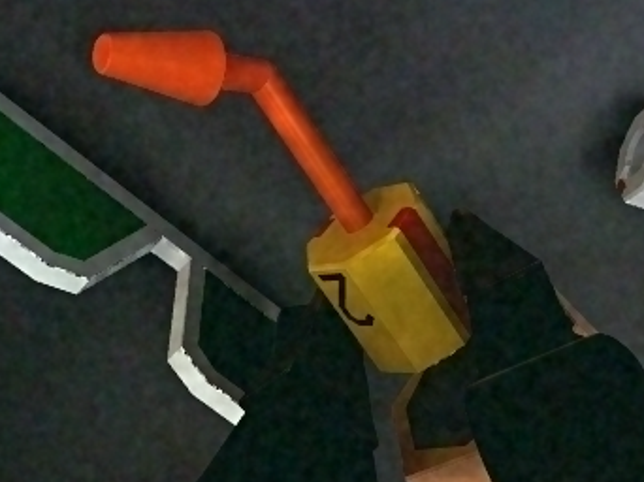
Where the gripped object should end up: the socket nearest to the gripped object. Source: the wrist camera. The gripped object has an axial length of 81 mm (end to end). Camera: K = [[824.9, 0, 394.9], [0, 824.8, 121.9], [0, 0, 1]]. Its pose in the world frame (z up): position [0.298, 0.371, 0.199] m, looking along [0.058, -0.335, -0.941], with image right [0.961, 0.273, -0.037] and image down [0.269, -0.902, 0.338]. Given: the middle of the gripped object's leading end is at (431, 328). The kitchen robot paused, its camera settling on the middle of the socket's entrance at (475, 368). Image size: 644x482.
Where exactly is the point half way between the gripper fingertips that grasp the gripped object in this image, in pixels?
(405, 270)
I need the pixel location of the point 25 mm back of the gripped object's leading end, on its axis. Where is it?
(365, 231)
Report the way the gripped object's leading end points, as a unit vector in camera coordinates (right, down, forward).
[0.51, 0.80, 0.31]
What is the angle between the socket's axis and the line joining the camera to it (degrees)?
62
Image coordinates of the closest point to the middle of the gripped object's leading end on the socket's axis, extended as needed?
(429, 324)
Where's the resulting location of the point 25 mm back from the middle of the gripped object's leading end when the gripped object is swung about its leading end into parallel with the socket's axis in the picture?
(343, 243)
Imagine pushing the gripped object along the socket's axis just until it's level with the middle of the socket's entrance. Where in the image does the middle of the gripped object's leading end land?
(478, 373)
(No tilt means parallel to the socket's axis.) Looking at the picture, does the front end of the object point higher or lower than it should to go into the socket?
lower
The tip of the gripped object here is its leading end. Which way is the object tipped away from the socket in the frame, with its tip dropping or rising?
dropping
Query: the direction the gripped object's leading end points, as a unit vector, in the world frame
[0.72, -0.69, -0.04]
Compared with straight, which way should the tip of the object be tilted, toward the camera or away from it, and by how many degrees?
Toward the camera, 7°
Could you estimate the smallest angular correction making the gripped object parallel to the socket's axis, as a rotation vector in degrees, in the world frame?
[-1, -2, 12]
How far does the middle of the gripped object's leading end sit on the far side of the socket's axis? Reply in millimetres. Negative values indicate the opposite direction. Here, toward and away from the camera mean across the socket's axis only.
-2.0
